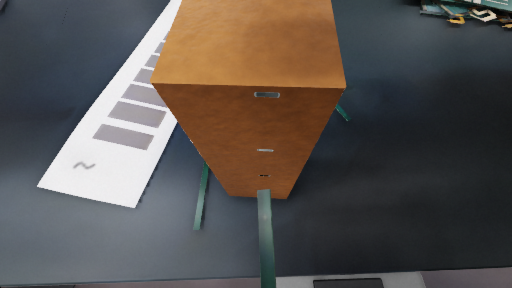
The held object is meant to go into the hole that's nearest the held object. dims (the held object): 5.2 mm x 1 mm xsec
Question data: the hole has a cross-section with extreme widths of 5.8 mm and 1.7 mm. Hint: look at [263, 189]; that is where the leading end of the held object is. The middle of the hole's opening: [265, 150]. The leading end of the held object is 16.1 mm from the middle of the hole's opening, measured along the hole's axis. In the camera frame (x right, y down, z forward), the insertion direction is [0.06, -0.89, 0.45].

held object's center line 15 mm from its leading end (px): [265, 234]
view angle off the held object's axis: 83°
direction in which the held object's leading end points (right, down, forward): [-0.04, -0.94, 0.34]
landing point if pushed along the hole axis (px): [265, 150]
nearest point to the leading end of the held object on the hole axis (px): [263, 189]
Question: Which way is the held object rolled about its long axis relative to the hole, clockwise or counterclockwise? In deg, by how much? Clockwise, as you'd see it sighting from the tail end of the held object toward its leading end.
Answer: Hard to tell from this view: probably between 6° counterclockwise and 40° counterclockwise. I'd look again from closer, or from another side.
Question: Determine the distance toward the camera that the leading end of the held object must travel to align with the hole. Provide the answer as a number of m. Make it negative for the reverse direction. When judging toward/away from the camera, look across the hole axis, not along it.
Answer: -0.0001
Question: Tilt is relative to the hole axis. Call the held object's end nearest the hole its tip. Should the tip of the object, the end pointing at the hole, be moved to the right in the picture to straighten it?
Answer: Yes
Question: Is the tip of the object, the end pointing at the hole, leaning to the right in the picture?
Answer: No
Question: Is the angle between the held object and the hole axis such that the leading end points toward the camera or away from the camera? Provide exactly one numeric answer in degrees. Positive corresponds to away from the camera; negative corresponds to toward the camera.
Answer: -7
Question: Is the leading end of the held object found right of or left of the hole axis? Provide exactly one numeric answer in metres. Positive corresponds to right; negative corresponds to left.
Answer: 0.0001
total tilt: 9°
